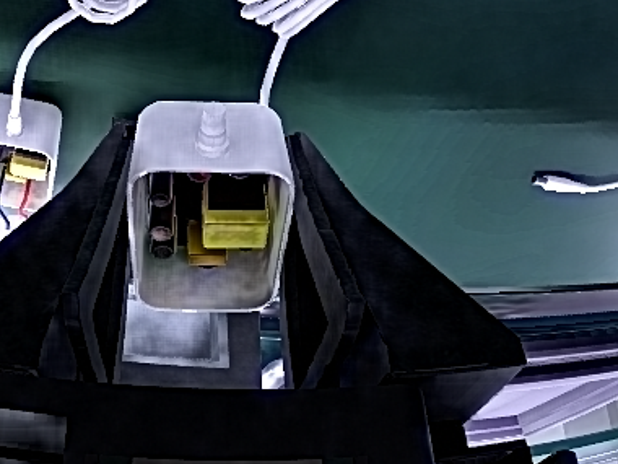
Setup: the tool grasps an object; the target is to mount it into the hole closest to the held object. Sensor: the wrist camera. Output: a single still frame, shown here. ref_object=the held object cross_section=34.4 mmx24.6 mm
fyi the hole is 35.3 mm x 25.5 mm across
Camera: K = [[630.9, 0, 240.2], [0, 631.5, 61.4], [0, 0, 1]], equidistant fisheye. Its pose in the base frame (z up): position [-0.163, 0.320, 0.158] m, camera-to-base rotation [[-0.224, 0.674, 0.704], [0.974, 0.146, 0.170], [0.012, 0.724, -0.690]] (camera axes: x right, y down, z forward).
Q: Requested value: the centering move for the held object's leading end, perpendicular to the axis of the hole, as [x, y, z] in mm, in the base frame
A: [0.0, -3.1, -5.1]
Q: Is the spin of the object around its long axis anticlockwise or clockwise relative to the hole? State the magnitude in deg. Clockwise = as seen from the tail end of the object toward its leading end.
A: clockwise, 0.2°
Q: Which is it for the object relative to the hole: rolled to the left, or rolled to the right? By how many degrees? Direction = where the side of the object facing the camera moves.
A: left, 0.2°
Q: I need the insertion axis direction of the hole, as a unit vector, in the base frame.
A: [1.00, 0.00, 0.00]
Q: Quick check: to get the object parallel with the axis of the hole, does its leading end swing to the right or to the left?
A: left
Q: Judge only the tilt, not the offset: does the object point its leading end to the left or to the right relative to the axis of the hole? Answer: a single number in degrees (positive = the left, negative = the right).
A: -12.4
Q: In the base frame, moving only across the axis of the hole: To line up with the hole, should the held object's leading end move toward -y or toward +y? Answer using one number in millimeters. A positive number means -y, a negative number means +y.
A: 3
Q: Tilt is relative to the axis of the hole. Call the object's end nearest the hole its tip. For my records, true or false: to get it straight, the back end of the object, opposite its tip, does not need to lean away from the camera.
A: True
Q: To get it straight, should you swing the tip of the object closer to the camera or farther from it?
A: farther
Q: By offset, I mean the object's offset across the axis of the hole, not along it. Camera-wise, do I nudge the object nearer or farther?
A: farther
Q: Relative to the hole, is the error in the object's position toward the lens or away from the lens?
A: Toward the lens
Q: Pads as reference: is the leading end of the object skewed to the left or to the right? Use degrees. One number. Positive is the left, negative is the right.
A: -0.5
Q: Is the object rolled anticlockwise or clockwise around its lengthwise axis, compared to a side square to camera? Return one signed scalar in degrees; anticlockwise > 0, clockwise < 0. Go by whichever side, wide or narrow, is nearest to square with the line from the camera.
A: 3.1
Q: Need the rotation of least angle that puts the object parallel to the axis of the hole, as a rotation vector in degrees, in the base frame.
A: [0, 14, -8]
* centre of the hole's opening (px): (167, 322)
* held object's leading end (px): (204, 274)
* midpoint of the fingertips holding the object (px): (209, 145)
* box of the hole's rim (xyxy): [112, 282, 219, 361]
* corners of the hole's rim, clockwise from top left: (117, 282), (218, 292), (219, 361), (112, 352)
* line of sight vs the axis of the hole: 20.8°
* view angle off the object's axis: 38.2°
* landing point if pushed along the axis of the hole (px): (176, 337)
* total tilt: 16.3°
